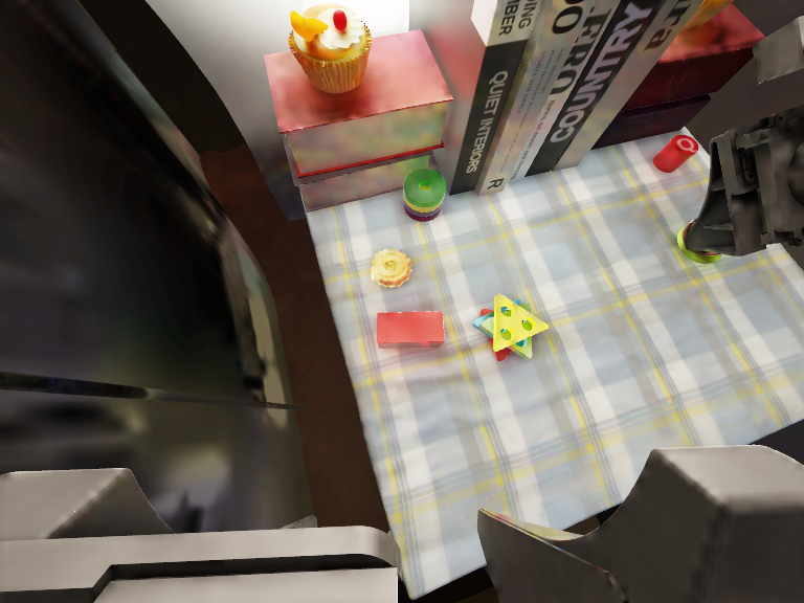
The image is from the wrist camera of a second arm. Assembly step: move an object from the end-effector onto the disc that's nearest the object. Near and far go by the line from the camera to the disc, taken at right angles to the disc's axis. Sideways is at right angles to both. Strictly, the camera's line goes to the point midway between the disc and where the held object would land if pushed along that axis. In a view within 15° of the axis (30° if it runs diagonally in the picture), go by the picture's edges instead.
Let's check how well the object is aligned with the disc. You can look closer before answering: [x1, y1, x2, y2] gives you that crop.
[650, 180, 760, 290]
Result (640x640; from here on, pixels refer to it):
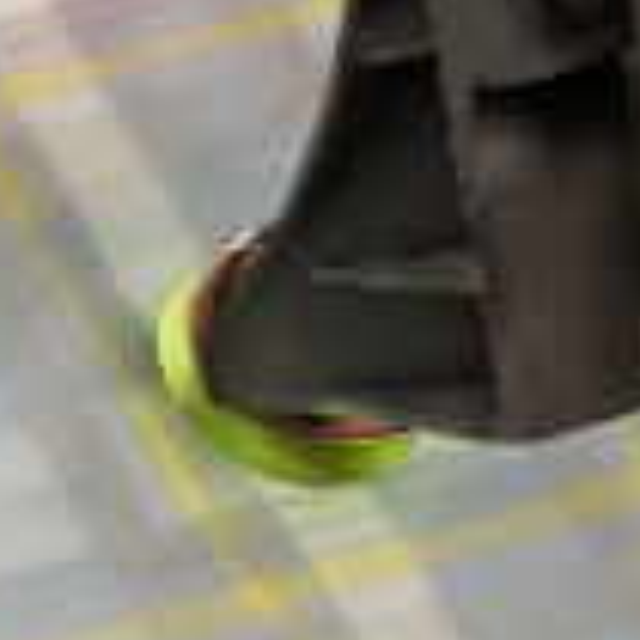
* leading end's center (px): (325, 333)
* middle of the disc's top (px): (304, 360)
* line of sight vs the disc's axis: 52°
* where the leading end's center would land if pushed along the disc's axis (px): (302, 346)
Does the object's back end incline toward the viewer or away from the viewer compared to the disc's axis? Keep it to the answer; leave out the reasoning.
toward
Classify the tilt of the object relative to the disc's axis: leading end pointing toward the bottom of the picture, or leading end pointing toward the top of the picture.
up
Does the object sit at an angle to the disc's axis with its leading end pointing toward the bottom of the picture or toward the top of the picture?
up
